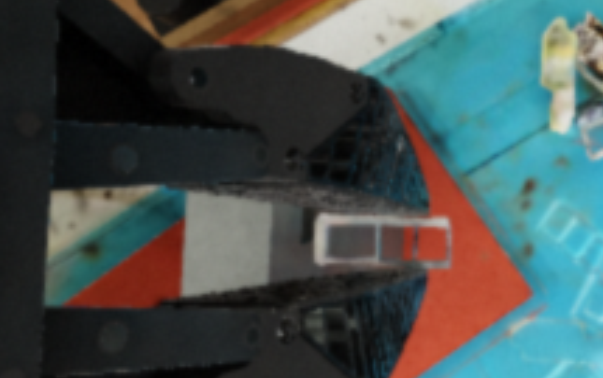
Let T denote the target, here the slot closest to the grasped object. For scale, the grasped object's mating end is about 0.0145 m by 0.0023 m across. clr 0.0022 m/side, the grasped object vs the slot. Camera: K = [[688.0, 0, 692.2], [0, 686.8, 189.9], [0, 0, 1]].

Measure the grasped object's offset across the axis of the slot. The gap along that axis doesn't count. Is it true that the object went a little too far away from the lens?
No
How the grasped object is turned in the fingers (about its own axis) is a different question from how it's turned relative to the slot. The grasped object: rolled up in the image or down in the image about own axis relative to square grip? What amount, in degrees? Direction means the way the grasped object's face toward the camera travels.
down, 4°
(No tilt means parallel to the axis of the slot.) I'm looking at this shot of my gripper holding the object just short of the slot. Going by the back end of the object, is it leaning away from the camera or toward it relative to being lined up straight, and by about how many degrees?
Away from the camera, 4°
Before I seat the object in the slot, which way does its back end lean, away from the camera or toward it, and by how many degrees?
Away from the camera, by 4 degrees.
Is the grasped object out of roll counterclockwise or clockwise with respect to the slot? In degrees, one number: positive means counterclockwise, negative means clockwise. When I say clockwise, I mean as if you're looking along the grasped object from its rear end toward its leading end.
+2
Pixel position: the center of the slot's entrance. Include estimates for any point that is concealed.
(309, 211)
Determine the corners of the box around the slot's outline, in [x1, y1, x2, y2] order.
[301, 179, 316, 244]
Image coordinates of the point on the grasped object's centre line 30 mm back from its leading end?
(427, 242)
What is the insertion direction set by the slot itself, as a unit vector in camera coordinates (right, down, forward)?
[-1.00, -0.04, 0.00]
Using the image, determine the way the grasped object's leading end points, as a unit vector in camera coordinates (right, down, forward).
[-1.00, -0.04, -0.07]
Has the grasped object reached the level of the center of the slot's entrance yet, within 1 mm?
no
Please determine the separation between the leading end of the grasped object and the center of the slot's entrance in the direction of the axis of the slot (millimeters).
7.6 mm
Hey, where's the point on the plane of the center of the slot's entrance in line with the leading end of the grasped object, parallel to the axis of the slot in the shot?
(288, 237)
